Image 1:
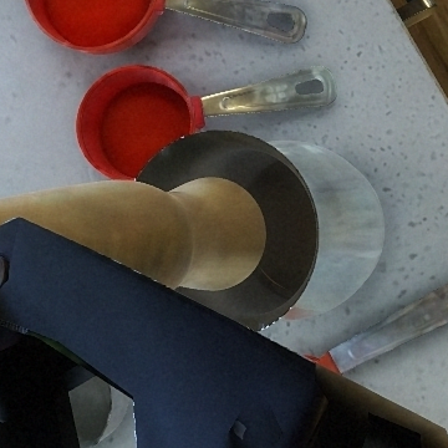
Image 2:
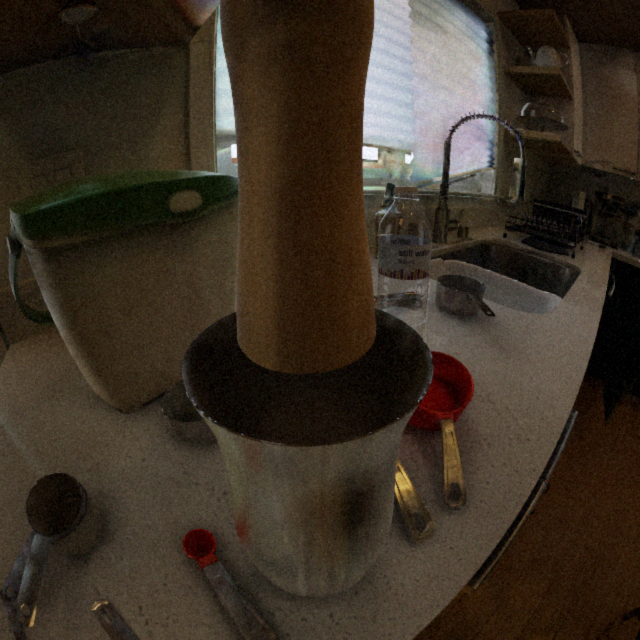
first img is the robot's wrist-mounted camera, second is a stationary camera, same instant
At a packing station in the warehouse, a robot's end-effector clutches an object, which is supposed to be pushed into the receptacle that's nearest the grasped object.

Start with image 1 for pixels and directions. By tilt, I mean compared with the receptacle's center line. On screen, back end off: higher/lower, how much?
Lower, 2°

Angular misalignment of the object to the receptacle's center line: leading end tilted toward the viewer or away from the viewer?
Away

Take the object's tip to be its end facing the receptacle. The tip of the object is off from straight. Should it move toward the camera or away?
toward

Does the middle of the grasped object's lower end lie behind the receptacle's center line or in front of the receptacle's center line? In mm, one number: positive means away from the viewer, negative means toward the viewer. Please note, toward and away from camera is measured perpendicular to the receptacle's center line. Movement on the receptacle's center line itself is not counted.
+0.1

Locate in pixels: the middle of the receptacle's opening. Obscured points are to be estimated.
[217, 233]

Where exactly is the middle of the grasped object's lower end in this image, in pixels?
[212, 233]

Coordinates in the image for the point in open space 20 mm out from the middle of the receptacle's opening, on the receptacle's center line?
[200, 234]

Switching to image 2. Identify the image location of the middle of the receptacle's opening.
[306, 350]

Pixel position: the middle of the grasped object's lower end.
[306, 334]

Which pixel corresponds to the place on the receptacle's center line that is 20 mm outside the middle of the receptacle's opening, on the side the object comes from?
[305, 291]

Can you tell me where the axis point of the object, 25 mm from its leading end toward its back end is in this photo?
[302, 256]

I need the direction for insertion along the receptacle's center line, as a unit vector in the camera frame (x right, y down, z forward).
[0.00, 0.89, 0.46]

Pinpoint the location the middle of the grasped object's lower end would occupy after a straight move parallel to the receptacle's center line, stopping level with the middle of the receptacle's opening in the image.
[307, 349]

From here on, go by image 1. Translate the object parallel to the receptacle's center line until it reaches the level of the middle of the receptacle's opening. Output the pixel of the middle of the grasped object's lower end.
[217, 233]

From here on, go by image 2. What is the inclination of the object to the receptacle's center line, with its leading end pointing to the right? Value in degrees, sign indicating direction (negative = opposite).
+1

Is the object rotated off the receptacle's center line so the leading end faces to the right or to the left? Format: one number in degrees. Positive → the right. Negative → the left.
+1
